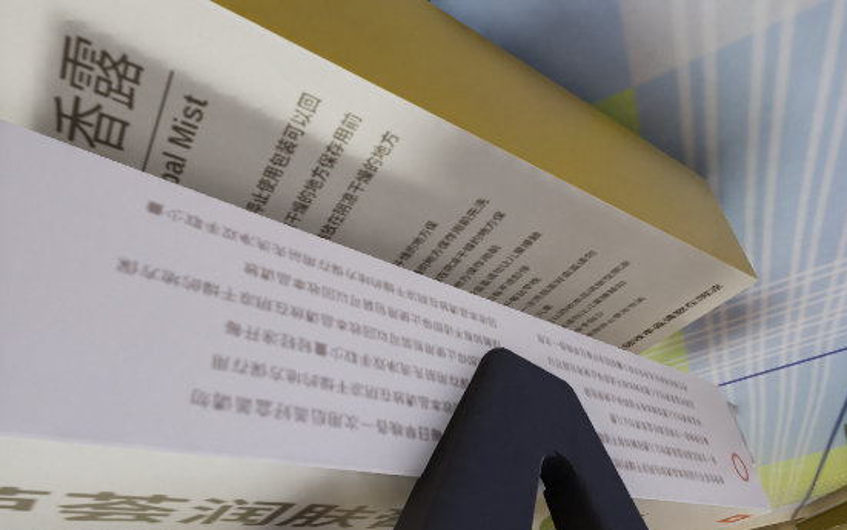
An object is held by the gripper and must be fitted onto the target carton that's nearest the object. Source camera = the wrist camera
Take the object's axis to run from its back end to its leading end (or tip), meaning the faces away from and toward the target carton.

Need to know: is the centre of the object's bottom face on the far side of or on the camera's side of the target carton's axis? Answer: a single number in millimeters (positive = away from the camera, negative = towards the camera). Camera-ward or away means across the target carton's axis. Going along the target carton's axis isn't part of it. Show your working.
Leading end at [434, 360], target carton at [400, 268]
Gap along the axis ≈ 17.3 mm
Pushed straight on, it lands at [425, 277]
Its miss has a component of 10.9 px away from the camera
Scale that way ≈ 3.45 px/mm
Offset = 10.9 / 3.45 = 3.2 mm
=> 3.2
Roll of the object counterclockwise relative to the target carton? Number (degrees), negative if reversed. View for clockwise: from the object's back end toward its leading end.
-4
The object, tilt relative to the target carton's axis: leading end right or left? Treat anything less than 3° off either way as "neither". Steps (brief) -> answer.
Leading end at [434, 360]
10 mm back along its center line: [440, 417]
If it were straight, that would be at [440, 417]
The difference has a component of 0.6 px right
At about 6.51 px/mm, that's 0.6 / 6.51 = 0.1 mm
Its back end leans asin(0.1 / 10) = 1° that way, so its leading end points left
=> neither
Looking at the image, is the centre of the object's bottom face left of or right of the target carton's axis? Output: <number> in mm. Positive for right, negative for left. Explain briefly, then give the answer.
Leading end at [434, 360], target carton at [400, 268]
Gap along the axis ≈ 17.3 mm
Pushed straight on, it lands at [425, 277]
Its miss has a component of 24.0 px right
Scale that way ≈ 5.63 px/mm
Offset = 24.0 / 5.63 = 4.3 mm
=> 4.3
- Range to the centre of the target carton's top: 9.8 cm
